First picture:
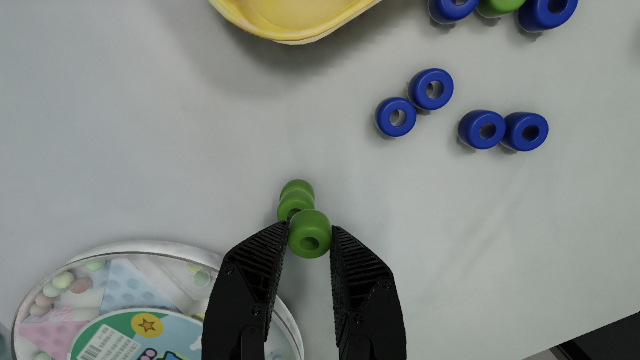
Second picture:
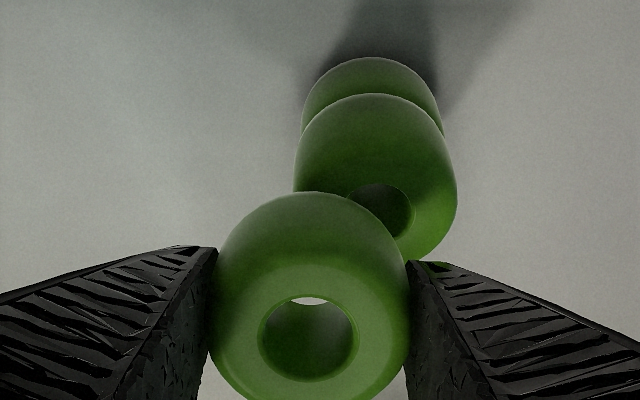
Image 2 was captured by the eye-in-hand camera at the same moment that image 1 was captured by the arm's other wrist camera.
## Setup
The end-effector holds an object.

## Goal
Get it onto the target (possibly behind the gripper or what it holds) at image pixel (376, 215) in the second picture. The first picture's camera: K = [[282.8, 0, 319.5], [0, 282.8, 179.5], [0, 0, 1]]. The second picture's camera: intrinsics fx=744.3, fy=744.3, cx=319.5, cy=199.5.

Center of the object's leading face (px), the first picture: (310, 223)
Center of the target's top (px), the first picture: (295, 216)
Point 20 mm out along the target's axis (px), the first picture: (293, 230)
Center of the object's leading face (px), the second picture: (310, 269)
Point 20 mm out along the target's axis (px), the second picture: (385, 297)
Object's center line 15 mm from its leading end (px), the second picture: (308, 322)
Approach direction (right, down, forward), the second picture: [0.00, -0.57, 0.82]
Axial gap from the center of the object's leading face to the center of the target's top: 12.4 mm
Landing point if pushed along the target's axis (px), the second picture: (310, 221)
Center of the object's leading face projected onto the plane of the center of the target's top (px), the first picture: (310, 215)
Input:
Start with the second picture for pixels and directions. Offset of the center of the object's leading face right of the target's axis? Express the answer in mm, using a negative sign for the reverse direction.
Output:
-10.8
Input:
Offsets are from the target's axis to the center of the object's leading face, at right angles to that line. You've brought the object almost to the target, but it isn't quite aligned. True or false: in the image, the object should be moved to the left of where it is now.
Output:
False
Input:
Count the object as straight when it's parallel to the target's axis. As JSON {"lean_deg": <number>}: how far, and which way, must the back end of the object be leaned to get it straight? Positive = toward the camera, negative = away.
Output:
{"lean_deg": -12.6}
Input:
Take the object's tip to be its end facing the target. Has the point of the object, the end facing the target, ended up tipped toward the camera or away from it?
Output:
Away from it
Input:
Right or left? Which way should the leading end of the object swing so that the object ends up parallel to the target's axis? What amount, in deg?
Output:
Right, 0.4 deg
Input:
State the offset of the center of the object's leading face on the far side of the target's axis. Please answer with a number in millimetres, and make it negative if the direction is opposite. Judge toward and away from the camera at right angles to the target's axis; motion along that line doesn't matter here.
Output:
0.6
